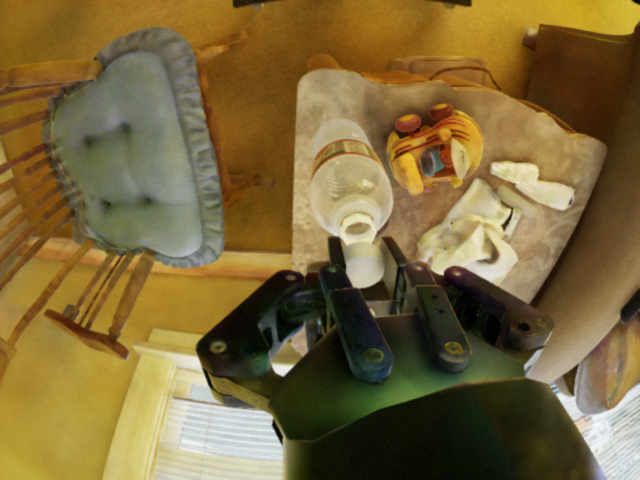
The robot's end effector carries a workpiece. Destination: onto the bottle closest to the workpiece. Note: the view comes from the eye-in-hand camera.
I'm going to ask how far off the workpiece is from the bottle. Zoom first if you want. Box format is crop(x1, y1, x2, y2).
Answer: crop(300, 190, 410, 300)
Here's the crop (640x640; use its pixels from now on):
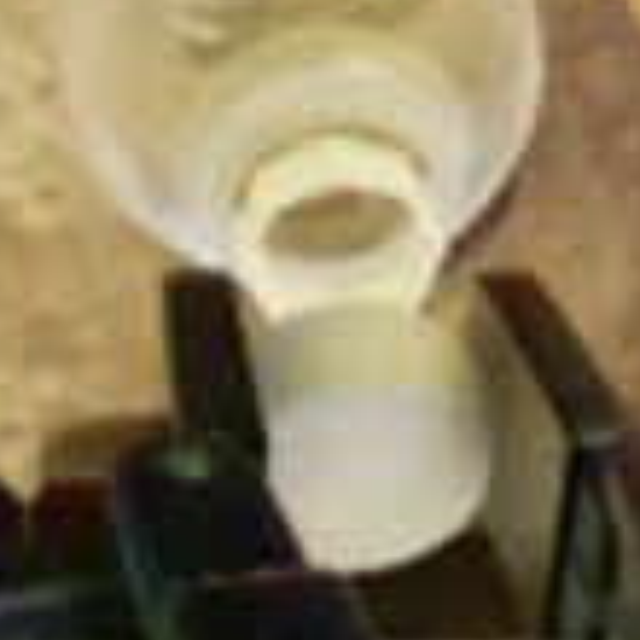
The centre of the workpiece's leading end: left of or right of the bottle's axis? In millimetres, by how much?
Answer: 2.4 mm left
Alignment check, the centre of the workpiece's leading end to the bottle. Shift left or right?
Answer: Right
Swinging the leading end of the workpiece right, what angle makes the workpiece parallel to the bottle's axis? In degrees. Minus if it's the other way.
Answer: 1.4
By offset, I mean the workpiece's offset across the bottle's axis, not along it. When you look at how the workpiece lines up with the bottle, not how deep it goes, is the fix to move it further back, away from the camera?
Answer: No
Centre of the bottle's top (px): [342, 259]
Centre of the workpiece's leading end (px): [346, 410]
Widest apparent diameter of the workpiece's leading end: 273 px
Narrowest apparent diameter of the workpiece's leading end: 207 px
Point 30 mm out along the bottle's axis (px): [377, 444]
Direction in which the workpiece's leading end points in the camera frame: [-0.02, -0.58, 0.82]
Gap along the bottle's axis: 18.1 mm
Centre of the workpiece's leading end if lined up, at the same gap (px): [362, 365]
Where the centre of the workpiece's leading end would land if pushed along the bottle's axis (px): [328, 303]
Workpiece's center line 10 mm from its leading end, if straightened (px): [357, 477]
